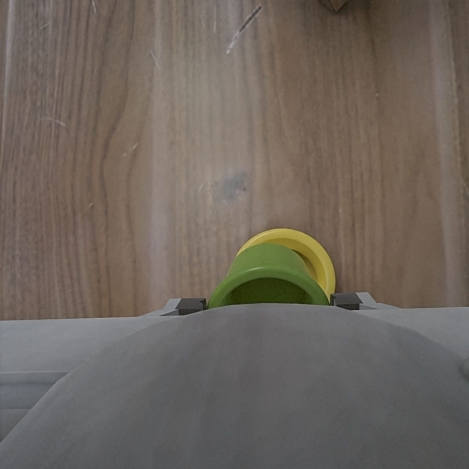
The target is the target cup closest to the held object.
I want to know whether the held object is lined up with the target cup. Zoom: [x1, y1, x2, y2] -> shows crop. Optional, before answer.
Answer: [150, 170, 360, 380]
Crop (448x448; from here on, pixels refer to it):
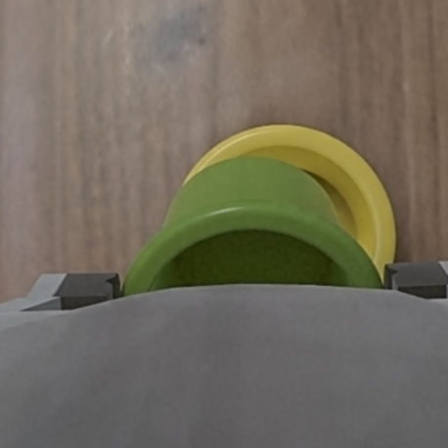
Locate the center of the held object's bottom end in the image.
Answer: (251, 235)
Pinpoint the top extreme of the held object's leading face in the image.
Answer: (250, 155)
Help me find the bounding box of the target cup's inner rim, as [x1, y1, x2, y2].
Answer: [190, 145, 373, 327]
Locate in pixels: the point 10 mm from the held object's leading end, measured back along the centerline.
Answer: (251, 257)
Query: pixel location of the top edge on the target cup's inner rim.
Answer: (279, 144)
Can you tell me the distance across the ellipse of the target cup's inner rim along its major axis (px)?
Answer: 185
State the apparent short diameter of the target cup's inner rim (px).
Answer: 180
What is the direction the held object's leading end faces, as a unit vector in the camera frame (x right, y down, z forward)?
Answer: [0.06, -0.38, 0.92]
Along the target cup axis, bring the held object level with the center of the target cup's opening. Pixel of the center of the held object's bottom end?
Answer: (256, 237)
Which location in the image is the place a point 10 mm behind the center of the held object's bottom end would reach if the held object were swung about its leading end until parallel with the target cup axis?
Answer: (249, 234)
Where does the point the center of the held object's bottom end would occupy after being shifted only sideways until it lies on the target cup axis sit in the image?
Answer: (278, 233)
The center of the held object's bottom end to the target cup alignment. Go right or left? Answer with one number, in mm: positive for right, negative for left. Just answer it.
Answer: 6
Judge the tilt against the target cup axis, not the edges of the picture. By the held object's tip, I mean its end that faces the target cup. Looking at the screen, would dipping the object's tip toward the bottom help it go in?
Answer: Yes
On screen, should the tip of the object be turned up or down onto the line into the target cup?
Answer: down
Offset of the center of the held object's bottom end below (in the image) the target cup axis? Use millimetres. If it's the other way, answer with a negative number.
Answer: 0
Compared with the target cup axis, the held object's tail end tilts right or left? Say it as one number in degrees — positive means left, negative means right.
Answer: -3
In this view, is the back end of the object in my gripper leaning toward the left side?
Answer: No
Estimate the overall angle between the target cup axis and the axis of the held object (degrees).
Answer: 30
